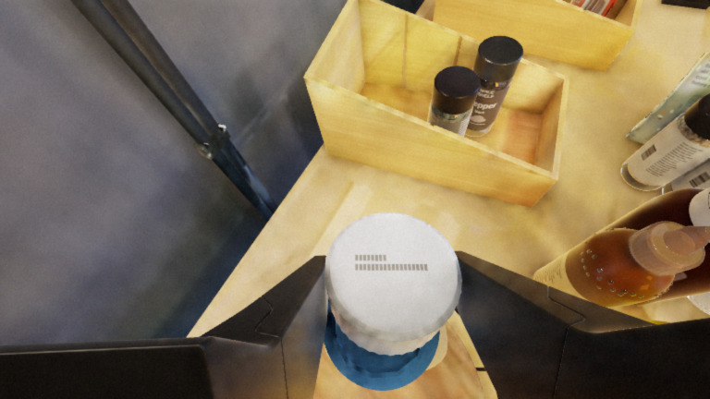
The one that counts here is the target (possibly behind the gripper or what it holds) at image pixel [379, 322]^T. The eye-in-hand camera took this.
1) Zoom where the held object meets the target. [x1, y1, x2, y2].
[280, 159, 520, 399]
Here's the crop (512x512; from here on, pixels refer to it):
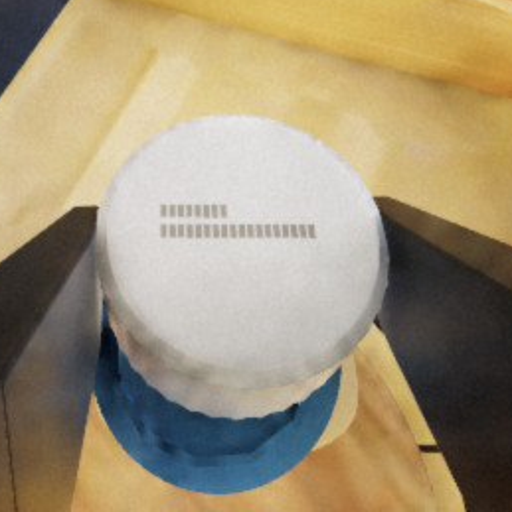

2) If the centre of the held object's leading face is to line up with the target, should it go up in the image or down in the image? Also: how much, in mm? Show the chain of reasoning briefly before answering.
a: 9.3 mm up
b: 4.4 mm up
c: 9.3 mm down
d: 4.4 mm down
Leading end at (228, 285), target at (212, 348)
Gap along the axis ≈ 4.6 mm
Pushed straight on, it lands at (229, 290)
Its miss has a component of 57.9 px up in the image
Scale that way ≈ 6.21 px/mm
Offset = 57.9 / 6.21 = 9.3 mm
Answer: c

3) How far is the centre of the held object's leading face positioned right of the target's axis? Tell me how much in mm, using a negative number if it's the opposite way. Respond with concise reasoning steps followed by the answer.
Leading end at (228, 285), target at (212, 348)
Gap along the axis ≈ 4.6 mm
Pushed straight on, it lands at (229, 290)
Its miss has a component of 18.6 px right
Scale that way ≈ 5.95 px/mm
Offset = 18.6 / 5.95 = 3.1 mm
Answer: 3.1

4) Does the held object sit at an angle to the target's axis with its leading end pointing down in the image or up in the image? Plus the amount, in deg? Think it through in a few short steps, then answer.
Leading end at (228, 285)
20 mm back along its center line: (240, 234)
If it were straight, that would be at (227, 259)
The difference has a component of 25.2 px up in the image
At about 7.13 px/mm, that's 25.2 / 7.13 = 3.5 mm
Its rear end leans asin(3.5 / 20) = 10° that way, so its leading end points down in the image
Answer: 10° down

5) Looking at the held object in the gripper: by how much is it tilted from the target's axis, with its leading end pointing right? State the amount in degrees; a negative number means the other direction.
-6

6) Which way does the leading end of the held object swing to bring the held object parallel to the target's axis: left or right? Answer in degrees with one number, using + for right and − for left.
6
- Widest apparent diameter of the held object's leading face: 254 px
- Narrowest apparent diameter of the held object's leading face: 237 px
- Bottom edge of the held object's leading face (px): (237, 420)
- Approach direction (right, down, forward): [0.10, 0.44, 0.89]
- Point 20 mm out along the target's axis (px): (207, 334)
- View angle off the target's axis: 5°
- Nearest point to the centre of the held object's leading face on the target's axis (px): (211, 345)
